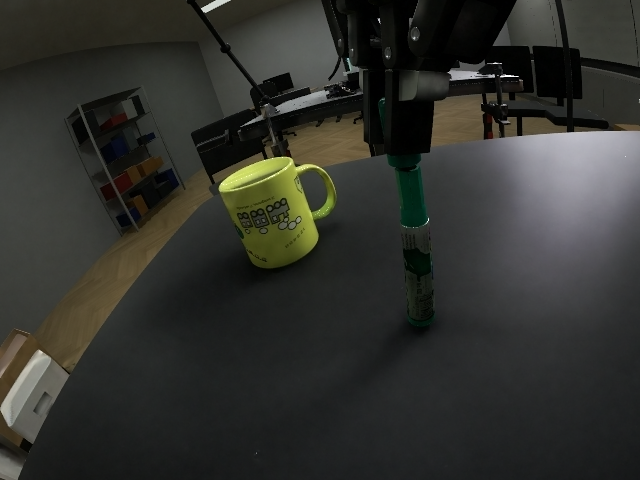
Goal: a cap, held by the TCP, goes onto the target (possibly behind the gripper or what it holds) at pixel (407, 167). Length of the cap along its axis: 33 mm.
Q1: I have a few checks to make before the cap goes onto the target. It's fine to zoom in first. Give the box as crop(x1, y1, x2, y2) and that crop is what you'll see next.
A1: crop(350, 120, 450, 220)
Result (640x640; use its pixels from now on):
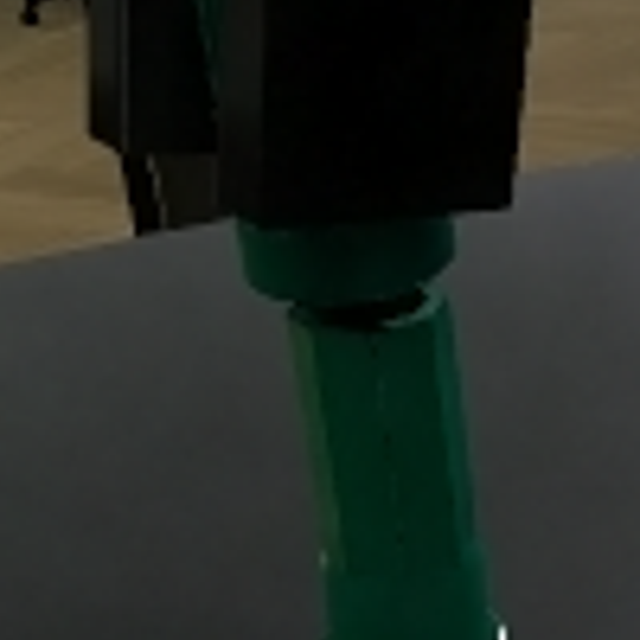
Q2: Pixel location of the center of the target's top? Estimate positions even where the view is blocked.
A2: [367, 302]
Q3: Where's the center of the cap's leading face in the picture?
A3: [347, 258]
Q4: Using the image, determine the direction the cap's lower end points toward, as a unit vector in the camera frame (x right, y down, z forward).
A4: [0.29, 0.75, 0.59]
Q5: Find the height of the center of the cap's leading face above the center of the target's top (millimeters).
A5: 3.4
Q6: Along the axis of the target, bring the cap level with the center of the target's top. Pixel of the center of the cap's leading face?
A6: [353, 298]
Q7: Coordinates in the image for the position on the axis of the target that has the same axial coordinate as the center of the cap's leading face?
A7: [361, 262]
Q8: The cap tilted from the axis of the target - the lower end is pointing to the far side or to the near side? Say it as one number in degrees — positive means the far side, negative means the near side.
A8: 5
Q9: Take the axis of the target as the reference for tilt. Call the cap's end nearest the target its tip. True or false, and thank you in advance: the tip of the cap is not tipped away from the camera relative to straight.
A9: False
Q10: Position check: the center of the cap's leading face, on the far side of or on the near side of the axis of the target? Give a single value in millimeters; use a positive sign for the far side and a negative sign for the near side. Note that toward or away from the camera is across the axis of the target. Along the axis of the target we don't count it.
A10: 1.4
